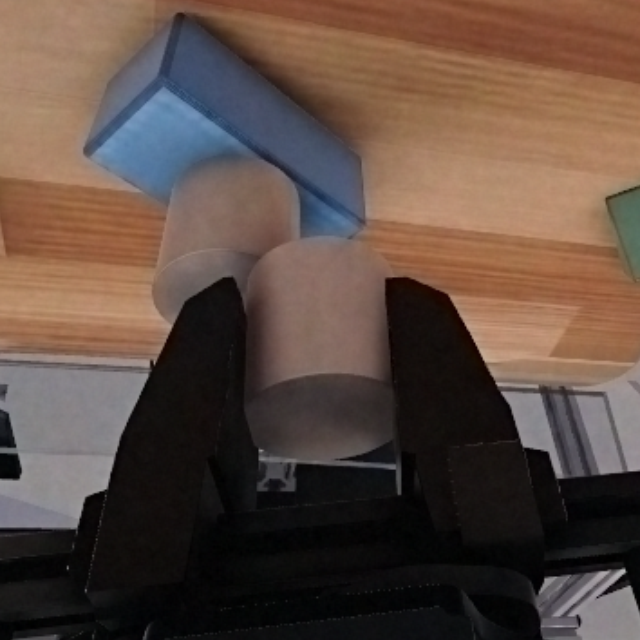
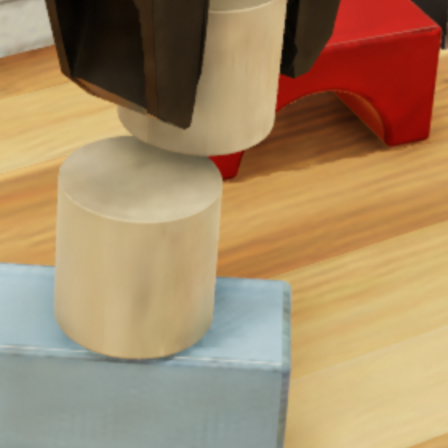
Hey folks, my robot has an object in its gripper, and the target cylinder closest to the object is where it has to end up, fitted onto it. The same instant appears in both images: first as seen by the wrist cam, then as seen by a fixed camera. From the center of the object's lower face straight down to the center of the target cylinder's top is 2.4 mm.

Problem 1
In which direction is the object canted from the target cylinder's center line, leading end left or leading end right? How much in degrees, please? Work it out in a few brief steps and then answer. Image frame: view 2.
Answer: Leading end at (195, 115)
10 mm back along its center line: (199, 67)
If it were straight, that would be at (198, 67)
The difference has a component of 1.0 px right
At about 5.63 px/mm, that's 1.0 / 5.63 = 0.2 mm
Its rear end leans asin(0.2 / 10) = 1° that way, so its leading end points left
Final answer: Left, 1°

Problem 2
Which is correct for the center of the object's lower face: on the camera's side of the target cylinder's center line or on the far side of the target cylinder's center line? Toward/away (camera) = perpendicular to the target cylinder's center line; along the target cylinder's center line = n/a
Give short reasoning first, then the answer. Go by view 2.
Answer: View 2: leading end at (195, 115), target cylinder at (140, 175)
View 1: leading end at (321, 285), target cylinder at (226, 300)
Let g be the gap along the axis, d the offset away from view 2's camera, and s the offset to the right in view 2
s ≈ 9.0 mm
In view 2 it looks 11.3 mm out along the axis: 0.85 g + 0.52 d - 0.01 s = 11.3
In view 1 it looks -4.2 mm out along the axis: 0.77 g - 0.52 d + 0.37 s = -4.2
Solving: g = 2.4 mm, d = 18.0 mm
Final answer: Far side

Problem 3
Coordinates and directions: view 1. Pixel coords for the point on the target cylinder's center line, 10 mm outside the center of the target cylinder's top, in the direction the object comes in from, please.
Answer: (222, 340)

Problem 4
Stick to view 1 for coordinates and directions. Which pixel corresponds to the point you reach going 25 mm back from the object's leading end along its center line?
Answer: (325, 398)

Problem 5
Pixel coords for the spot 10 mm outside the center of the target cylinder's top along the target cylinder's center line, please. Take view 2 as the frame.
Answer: (143, 126)

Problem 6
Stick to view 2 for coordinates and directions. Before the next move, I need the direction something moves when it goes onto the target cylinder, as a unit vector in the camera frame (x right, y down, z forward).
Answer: [-0.07, 0.86, 0.51]

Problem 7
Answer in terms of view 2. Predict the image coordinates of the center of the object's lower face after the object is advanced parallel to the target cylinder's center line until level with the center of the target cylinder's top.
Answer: (194, 127)

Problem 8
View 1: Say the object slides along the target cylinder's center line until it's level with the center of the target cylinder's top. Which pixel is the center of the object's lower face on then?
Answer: (321, 276)
